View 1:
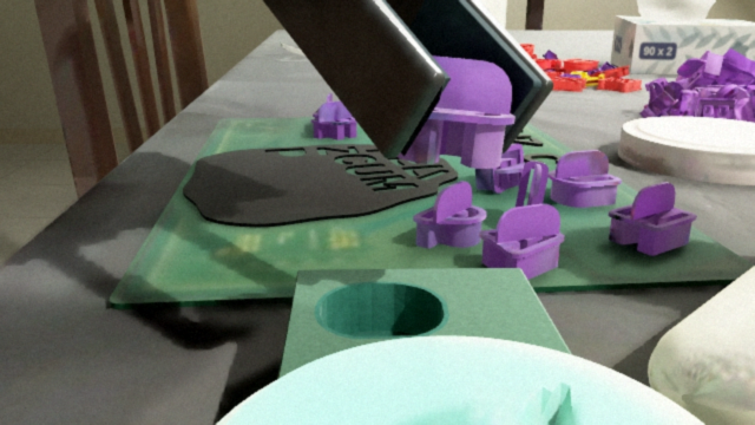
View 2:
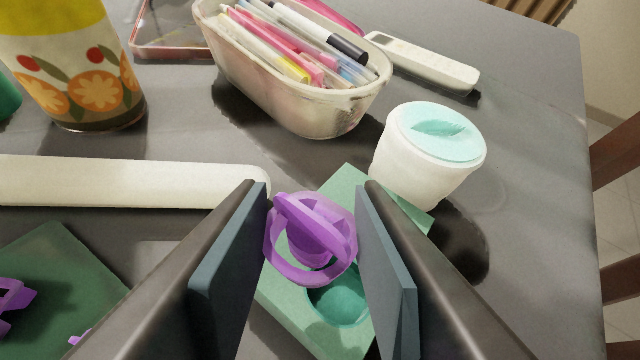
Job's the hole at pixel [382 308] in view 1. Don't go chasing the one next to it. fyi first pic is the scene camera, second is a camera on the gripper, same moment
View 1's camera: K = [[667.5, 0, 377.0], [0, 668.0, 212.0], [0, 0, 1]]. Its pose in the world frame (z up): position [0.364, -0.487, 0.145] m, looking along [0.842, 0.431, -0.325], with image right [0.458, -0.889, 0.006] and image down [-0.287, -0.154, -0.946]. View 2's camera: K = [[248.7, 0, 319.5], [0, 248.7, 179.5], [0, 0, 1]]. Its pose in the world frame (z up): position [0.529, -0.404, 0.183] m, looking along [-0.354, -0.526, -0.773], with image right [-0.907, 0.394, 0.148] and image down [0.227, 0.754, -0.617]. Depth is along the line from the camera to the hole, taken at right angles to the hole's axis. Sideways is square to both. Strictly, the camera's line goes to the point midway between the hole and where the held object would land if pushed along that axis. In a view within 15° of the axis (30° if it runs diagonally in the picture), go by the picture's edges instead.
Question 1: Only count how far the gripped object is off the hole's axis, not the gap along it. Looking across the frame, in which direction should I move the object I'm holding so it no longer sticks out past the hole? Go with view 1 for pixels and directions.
To the left.

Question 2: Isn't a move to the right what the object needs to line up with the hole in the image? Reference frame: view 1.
No

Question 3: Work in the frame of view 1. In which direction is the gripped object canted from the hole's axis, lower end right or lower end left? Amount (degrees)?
left, 5°

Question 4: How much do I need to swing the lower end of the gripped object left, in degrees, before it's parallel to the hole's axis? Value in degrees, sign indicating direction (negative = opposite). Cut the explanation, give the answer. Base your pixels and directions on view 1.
-5

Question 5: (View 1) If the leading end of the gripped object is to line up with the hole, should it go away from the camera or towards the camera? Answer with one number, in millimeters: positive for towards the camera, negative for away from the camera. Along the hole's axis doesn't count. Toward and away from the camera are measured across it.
10.3

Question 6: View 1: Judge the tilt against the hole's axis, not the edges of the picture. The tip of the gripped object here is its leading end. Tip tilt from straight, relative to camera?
5° toward the camera.

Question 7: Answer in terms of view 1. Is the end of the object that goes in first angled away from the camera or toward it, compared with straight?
toward
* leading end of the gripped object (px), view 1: [445, 158]
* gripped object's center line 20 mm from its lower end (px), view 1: [456, 71]
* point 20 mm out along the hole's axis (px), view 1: [382, 230]
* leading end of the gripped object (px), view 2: [310, 247]
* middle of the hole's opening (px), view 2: [340, 286]
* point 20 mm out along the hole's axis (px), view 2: [351, 270]
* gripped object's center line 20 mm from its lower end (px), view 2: [310, 216]
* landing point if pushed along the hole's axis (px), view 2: [301, 279]
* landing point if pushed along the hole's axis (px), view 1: [440, 291]

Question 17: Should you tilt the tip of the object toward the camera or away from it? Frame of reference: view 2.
toward
